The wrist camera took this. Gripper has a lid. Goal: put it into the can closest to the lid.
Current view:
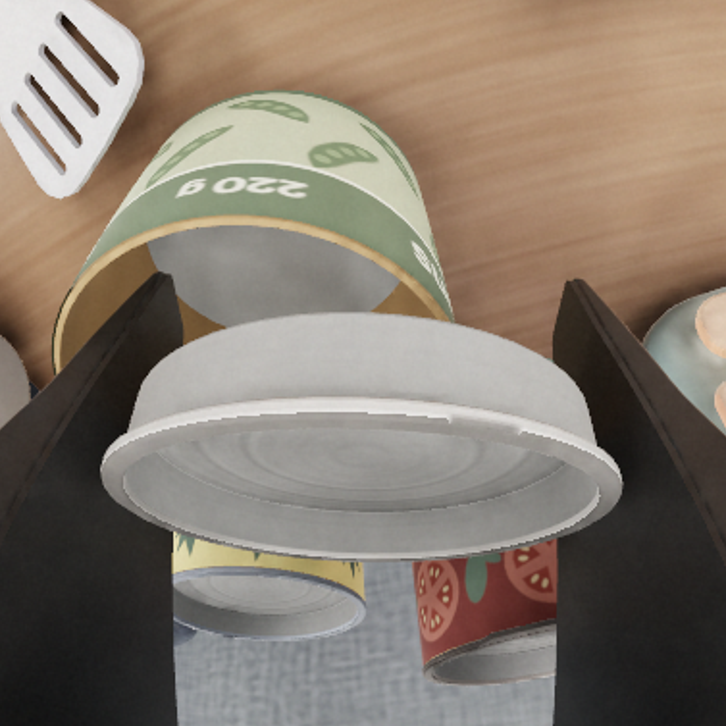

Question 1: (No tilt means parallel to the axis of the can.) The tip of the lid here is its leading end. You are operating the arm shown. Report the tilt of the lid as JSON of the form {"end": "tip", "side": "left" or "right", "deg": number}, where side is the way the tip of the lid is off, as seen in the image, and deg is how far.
{"end": "tip", "side": "right", "deg": 1.8}
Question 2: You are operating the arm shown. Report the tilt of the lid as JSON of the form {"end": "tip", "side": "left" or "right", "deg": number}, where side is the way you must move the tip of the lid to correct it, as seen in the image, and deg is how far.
{"end": "tip", "side": "left", "deg": 1.8}
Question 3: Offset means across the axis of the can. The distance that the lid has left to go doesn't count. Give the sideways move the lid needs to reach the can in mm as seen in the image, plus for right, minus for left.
-15.6 mm
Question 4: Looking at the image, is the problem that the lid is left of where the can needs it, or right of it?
It's right of it.
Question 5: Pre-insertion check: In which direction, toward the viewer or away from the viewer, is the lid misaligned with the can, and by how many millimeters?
Toward the viewer, 4.5 mm
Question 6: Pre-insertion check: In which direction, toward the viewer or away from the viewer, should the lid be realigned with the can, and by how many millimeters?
Away from the viewer, 4.5 mm
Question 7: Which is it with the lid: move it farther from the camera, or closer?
Move it farther from the camera, 4.5 mm.
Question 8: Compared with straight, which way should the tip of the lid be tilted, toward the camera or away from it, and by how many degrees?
Away from the camera, 14.9°
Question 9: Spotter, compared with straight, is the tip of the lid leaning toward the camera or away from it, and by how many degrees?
Toward the camera, 14.9°
